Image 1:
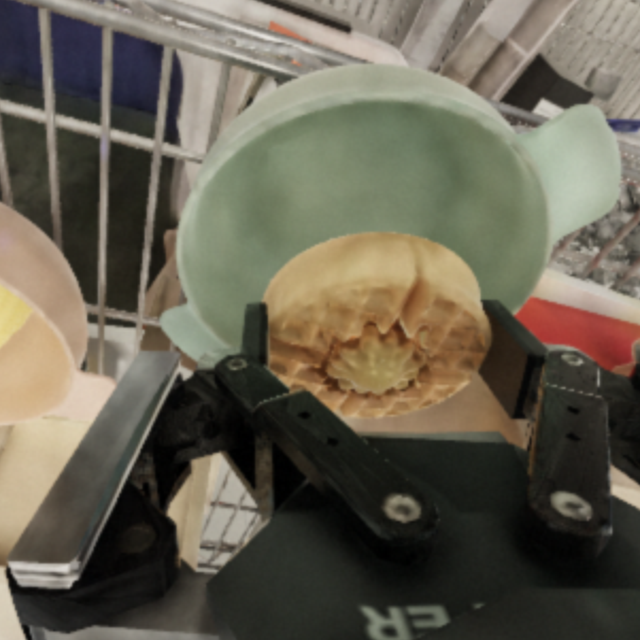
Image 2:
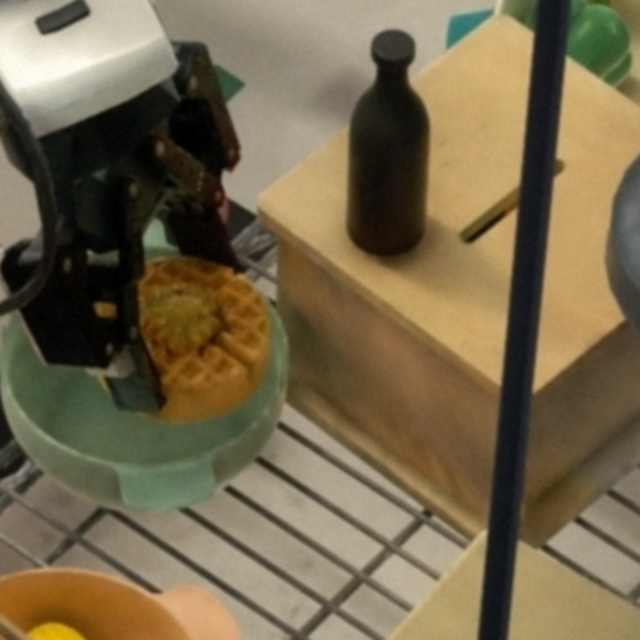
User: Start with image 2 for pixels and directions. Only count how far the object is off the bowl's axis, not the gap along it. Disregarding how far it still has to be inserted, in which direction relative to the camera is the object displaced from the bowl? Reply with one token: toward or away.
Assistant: toward

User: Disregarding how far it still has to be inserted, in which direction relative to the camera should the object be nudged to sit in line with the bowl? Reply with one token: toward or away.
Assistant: away

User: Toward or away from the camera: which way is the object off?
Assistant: Toward the camera

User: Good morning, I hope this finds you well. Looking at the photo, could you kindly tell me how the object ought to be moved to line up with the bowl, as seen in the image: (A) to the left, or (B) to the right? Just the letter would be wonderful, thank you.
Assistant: A

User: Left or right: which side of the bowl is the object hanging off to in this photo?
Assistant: right
